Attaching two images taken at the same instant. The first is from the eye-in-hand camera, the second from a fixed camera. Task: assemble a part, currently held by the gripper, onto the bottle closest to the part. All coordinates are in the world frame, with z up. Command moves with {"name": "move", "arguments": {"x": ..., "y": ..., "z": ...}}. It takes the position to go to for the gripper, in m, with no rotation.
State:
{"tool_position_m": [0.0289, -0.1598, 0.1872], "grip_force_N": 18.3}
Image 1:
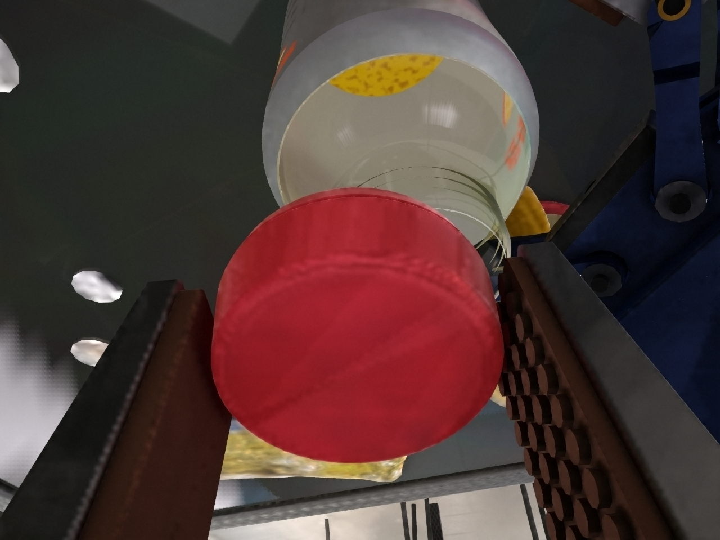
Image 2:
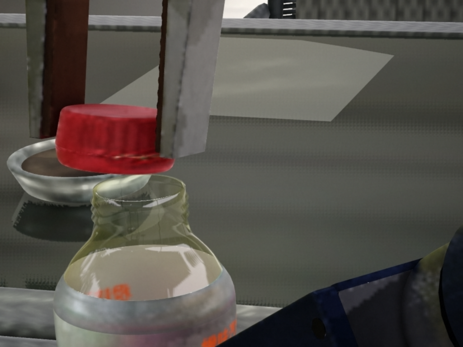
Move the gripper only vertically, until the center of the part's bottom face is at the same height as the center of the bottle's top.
{"name": "move", "arguments": {"x": 0.0289, "y": -0.1598, "z": 0.1820}}
